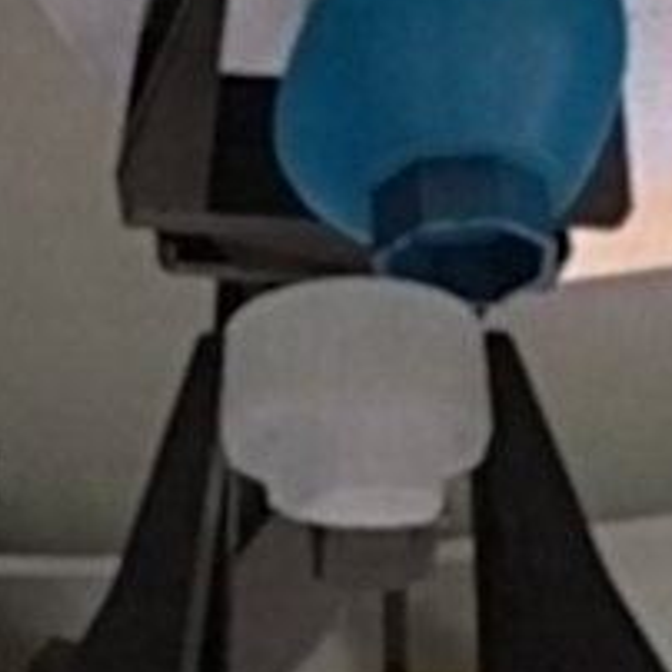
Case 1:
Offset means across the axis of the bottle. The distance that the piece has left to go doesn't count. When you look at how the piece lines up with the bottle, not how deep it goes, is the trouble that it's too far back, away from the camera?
No
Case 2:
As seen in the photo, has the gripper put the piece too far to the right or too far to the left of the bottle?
It has put it too far to the left.
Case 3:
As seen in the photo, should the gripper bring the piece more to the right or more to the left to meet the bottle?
It should bring it more to the right.
